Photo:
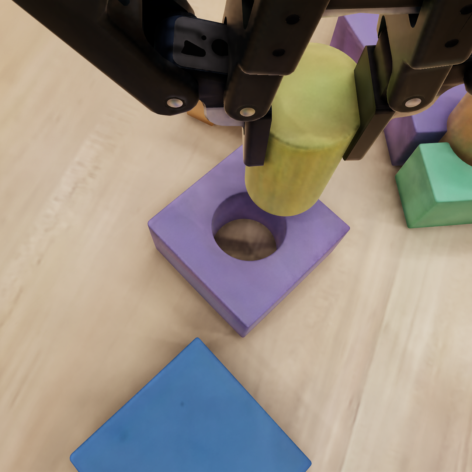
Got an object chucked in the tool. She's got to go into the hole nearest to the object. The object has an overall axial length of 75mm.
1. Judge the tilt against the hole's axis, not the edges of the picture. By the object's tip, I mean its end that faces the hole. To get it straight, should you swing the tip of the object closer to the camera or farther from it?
closer

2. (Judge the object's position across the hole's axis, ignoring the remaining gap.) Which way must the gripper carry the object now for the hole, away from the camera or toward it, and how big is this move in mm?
Toward the camera, 18.1 mm.

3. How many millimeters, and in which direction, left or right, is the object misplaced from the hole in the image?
11.3 mm, right
